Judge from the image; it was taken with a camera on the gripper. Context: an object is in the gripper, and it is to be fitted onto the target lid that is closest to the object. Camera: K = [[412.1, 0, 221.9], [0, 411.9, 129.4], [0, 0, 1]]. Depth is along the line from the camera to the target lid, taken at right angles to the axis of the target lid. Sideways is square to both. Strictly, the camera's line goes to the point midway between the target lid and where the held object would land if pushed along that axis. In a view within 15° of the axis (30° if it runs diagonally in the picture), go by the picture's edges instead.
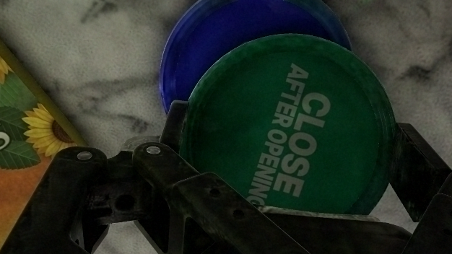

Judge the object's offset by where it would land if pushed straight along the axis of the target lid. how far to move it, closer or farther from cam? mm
closer, 20.2 mm
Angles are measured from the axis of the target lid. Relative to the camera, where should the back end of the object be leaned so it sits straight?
Away from the camera
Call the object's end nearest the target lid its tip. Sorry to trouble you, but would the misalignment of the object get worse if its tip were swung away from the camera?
Yes
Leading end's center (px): [286, 143]
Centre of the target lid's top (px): [259, 85]
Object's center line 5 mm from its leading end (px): [288, 145]
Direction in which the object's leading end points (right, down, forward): [-0.02, -0.14, 0.99]
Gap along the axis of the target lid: 21.2 mm
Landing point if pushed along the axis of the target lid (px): [276, 123]
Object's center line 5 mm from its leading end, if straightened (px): [289, 148]
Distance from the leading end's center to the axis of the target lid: 20.2 mm
